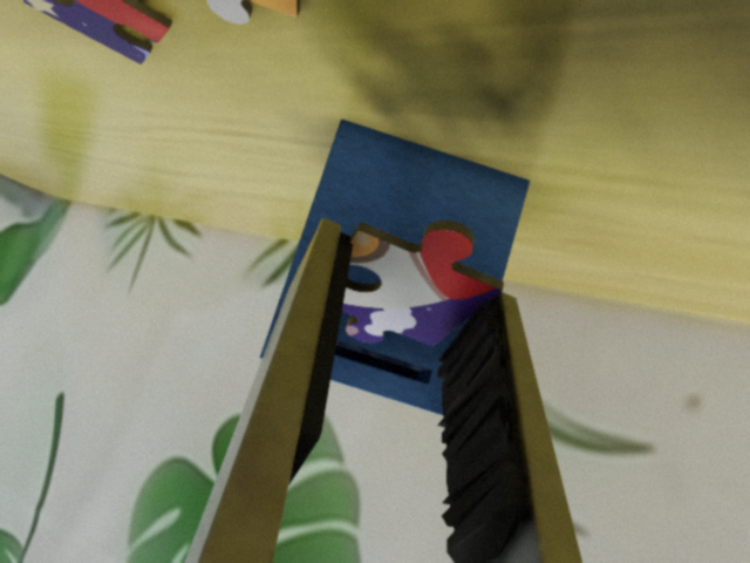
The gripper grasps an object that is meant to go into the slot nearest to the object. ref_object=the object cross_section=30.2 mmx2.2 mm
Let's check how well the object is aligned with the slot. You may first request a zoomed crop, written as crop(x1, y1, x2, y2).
crop(240, 170, 570, 500)
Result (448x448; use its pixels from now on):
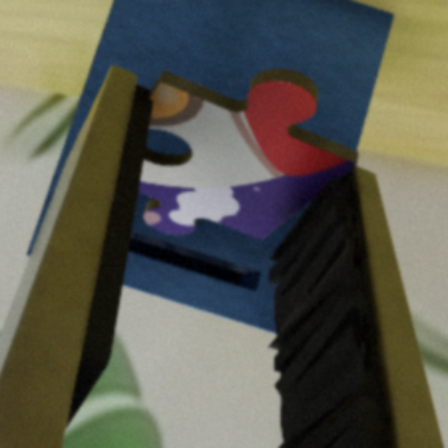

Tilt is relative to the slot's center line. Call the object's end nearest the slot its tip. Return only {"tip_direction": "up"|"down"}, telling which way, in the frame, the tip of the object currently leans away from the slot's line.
{"tip_direction": "down"}

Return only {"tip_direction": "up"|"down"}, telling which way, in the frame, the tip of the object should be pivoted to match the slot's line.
{"tip_direction": "up"}

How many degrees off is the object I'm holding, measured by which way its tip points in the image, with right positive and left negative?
-17.2°

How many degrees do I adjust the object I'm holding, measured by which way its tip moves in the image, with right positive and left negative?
17.2°

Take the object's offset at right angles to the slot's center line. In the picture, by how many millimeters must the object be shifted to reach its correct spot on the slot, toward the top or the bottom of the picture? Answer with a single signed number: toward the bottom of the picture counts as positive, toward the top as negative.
+5.0 mm

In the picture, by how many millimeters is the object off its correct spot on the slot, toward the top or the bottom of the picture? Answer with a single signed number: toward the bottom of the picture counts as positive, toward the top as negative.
-5.0 mm
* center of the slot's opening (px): [180, 256]
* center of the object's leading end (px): [161, 226]
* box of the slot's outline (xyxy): [98, 222, 261, 291]
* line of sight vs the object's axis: 29.8°
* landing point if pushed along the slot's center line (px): [158, 230]
